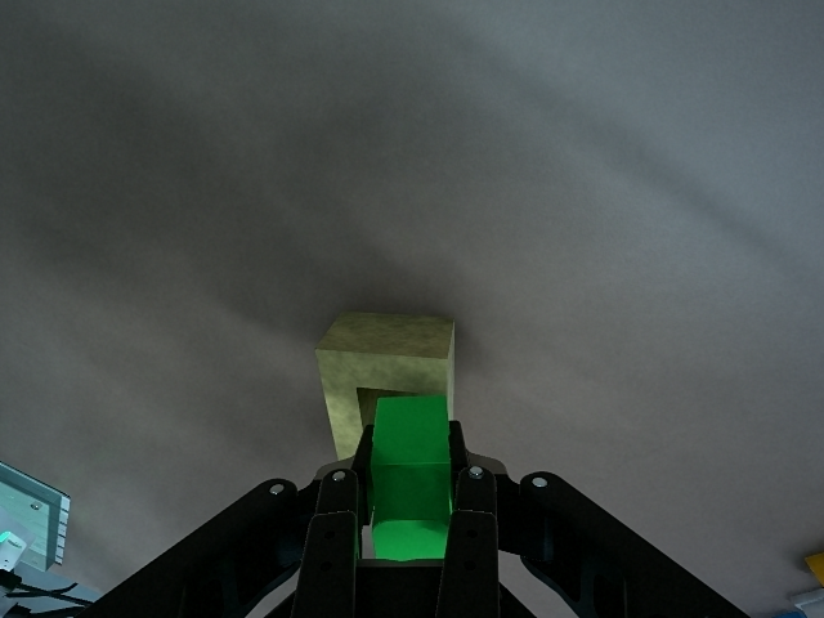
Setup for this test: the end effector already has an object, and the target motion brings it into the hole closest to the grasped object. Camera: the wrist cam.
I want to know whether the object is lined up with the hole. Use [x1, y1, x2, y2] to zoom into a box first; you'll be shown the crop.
[290, 348, 560, 618]
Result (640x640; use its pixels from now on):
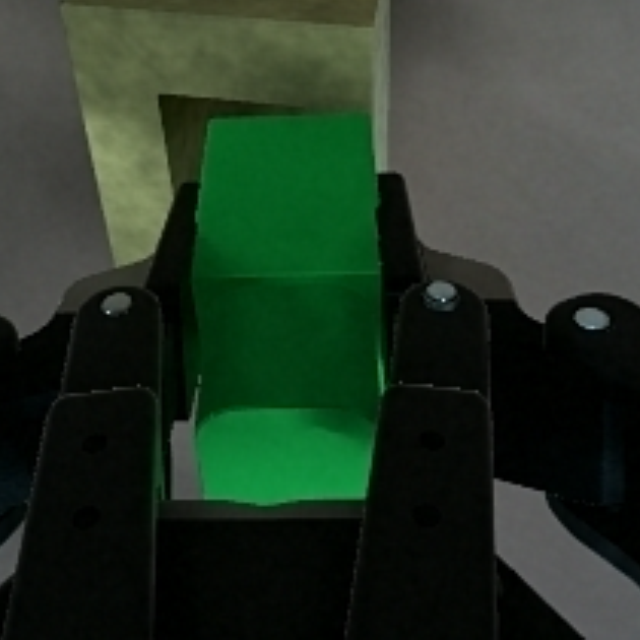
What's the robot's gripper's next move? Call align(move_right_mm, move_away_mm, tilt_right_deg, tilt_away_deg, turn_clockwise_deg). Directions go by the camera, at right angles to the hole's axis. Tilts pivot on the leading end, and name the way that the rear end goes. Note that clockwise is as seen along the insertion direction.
align(-12.9, 9.4, -10, 3, 1)
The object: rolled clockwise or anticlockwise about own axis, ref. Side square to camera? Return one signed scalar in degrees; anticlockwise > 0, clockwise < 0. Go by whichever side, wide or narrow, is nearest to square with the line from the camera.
3.1
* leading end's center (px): [297, 228]
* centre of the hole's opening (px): [241, 207]
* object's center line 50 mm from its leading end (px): [295, 480]
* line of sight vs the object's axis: 48.7 degrees
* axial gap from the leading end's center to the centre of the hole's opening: 9 mm
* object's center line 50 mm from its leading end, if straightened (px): [241, 478]
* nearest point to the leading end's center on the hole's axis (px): [231, 240]
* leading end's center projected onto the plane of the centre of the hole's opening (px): [304, 195]
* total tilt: 10.1 degrees
